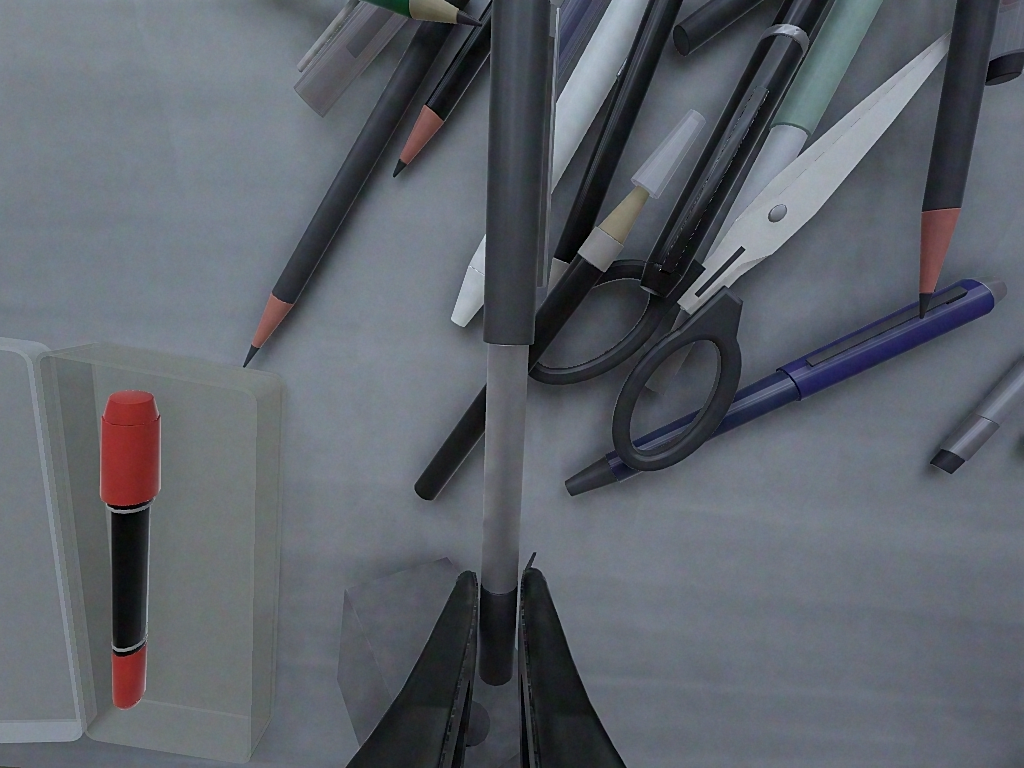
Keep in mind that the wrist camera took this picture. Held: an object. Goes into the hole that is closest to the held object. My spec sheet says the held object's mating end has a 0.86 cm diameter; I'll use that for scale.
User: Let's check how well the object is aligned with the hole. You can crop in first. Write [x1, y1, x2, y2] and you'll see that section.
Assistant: [310, 438, 640, 768]
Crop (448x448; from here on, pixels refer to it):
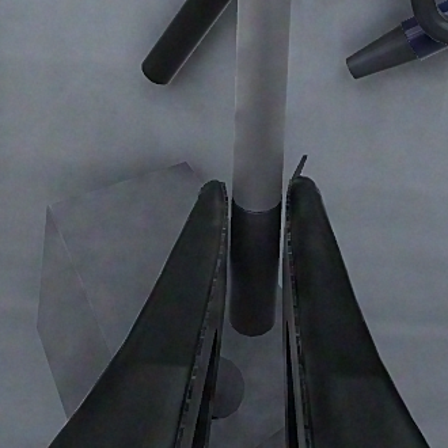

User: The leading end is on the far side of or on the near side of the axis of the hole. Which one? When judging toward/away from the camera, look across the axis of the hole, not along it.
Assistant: near side

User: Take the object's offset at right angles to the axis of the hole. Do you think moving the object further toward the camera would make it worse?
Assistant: Yes

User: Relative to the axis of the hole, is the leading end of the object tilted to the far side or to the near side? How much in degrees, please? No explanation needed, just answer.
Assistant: near side, 4°

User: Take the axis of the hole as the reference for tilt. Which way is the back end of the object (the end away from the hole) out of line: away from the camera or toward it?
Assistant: Away from the camera

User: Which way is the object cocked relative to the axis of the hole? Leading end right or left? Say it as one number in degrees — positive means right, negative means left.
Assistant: 9

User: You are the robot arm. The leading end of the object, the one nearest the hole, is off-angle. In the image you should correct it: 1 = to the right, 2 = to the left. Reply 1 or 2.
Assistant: 2
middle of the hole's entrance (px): (215, 385)
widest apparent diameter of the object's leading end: 49 px
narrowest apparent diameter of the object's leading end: 42 px
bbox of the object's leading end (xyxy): [228, 295, 276, 337]
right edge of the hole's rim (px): (244, 394)
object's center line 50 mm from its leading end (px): (262, 47)
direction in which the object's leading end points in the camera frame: [-0.04, 0.98, 0.20]
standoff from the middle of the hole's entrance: 20.7 mm
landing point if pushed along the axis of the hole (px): (233, 400)
